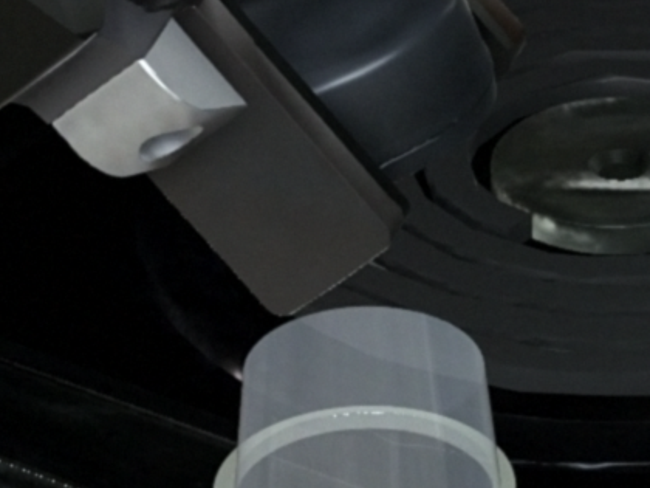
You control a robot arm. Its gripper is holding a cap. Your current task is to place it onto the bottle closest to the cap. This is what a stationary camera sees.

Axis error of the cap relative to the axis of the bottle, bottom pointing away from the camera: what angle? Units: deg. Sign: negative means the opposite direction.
-7
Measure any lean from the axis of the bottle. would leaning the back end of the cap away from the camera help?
no
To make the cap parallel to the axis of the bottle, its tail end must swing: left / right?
right
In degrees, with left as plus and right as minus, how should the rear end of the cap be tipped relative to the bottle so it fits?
-16°
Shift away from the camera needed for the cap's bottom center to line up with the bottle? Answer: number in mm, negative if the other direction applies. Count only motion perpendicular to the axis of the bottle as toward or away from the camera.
3
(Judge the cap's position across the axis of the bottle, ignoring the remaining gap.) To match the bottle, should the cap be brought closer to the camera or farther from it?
Farther
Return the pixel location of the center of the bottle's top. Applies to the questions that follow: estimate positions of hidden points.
x=363, y=365
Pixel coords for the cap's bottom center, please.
x=345, y=137
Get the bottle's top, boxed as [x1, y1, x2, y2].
[242, 302, 485, 431]
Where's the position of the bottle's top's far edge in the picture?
x=361, y=301
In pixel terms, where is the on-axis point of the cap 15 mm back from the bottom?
x=308, y=29
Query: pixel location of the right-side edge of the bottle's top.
x=486, y=361
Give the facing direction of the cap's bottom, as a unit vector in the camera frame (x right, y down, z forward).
[0.30, 0.85, 0.43]
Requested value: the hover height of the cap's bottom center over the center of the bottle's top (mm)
35 mm
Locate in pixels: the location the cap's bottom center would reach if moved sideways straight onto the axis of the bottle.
x=355, y=126
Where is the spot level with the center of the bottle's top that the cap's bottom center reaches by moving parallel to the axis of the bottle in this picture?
x=353, y=377
